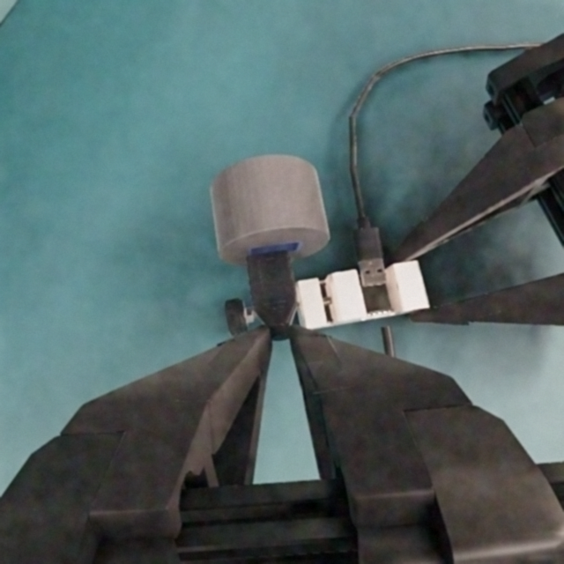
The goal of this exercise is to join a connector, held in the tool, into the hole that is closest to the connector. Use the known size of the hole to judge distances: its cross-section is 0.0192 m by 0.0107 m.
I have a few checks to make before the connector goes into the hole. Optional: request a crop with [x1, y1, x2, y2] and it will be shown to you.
[190, 190, 360, 360]
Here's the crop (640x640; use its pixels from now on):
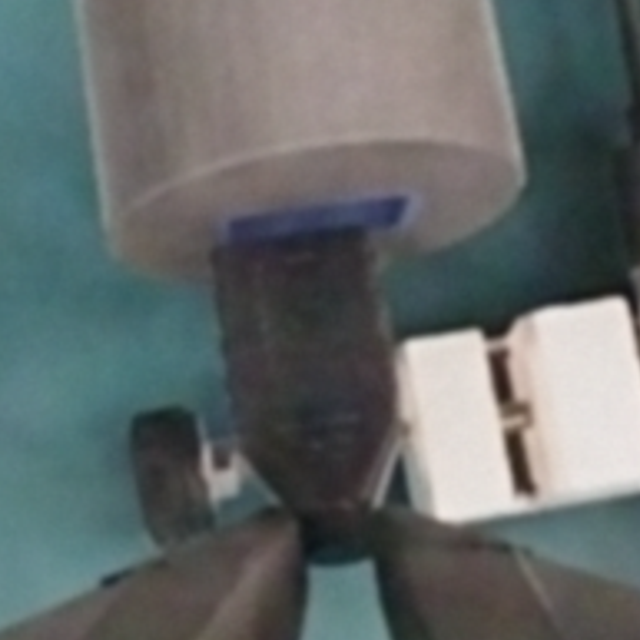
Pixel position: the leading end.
(289, 251)
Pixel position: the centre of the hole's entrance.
(318, 222)
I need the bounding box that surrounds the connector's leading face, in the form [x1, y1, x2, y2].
[205, 218, 368, 282]
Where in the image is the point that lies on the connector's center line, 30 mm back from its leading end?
(332, 512)
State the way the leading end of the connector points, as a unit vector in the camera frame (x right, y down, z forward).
[-0.16, -0.90, 0.41]
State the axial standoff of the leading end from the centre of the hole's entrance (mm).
1 mm
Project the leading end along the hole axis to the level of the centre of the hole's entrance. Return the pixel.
(286, 238)
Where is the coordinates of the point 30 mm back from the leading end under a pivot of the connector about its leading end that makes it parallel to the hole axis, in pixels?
(333, 524)
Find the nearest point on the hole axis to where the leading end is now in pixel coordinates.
(320, 235)
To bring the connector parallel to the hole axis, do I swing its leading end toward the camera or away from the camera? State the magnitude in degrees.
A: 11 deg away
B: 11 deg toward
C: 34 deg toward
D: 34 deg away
B
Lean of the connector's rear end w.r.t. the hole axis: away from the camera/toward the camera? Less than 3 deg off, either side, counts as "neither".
toward
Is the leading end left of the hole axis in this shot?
yes
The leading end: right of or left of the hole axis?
left
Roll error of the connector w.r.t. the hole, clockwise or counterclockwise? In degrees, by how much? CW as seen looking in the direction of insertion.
counterclockwise, 2 deg
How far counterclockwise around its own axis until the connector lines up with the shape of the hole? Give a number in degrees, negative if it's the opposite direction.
-2
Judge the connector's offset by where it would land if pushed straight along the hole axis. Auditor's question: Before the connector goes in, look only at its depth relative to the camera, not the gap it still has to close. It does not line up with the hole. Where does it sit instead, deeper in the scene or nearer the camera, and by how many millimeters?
Deeper in the scene, 4 mm
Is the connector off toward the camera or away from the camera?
away from the camera
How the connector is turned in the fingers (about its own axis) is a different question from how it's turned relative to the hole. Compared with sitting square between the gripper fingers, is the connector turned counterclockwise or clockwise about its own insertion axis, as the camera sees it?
Clockwise
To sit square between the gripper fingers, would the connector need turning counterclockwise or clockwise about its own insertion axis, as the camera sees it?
Counterclockwise
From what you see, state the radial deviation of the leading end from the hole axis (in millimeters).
5 mm
